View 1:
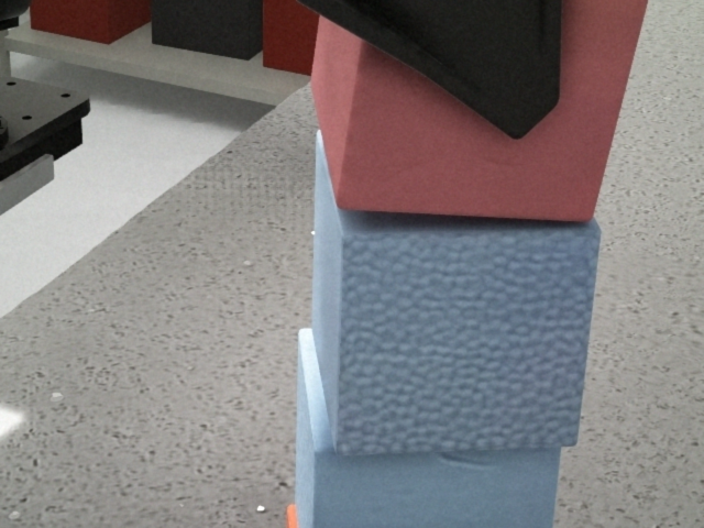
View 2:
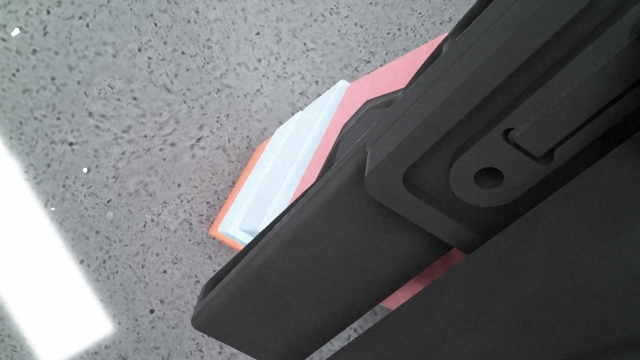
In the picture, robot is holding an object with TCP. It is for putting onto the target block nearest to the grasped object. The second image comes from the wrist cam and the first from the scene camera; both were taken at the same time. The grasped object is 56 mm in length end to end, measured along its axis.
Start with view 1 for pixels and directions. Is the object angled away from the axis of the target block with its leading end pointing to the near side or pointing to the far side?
far side
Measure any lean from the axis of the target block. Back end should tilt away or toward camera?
away
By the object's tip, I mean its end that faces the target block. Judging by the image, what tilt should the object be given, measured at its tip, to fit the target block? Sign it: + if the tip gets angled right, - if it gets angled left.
7°
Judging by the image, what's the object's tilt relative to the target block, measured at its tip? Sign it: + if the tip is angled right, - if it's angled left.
-7°
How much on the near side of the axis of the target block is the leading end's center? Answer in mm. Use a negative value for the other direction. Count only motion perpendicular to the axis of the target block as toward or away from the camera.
+1.4
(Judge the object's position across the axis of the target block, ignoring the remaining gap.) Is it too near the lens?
Yes
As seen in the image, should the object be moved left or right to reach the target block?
Right
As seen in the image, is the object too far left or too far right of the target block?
Too far left
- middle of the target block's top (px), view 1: [451, 174]
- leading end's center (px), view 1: [444, 151]
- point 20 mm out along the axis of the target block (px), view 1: [456, 91]
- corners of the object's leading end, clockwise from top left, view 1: [309, 85], [538, 99], [593, 224], [335, 211]
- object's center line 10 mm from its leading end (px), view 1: [452, 112]
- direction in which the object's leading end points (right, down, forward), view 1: [-0.14, 0.83, 0.55]
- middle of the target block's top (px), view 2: [376, 197]
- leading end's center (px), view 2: [382, 203]
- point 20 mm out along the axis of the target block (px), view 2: [398, 194]
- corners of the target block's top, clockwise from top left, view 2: [342, 76], [486, 166], [411, 317], [256, 230]
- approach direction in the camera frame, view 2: [-0.23, 0.06, 0.97]
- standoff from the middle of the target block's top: 6.1 mm
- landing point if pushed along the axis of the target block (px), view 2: [376, 204]
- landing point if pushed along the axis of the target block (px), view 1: [443, 176]
